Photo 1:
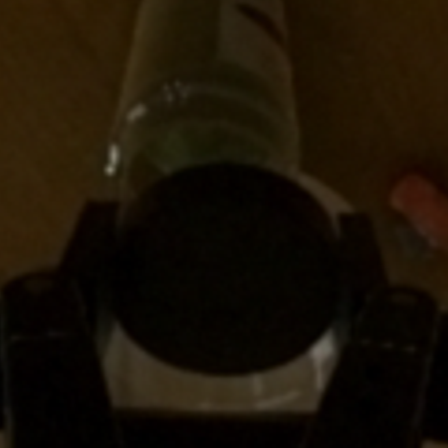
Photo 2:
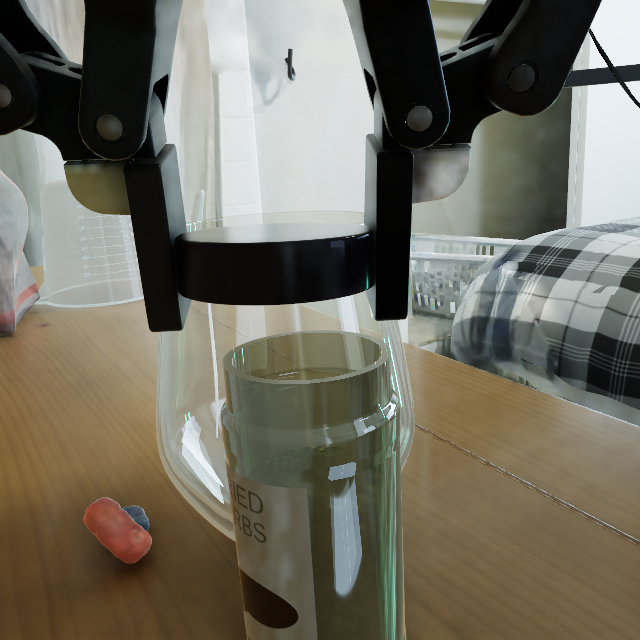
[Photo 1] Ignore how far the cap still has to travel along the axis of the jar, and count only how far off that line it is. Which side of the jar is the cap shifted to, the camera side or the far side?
The far side, 2.1 mm.

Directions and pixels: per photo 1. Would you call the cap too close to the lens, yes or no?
No

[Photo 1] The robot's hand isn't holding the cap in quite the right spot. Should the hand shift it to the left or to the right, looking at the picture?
It should shift it to the left.
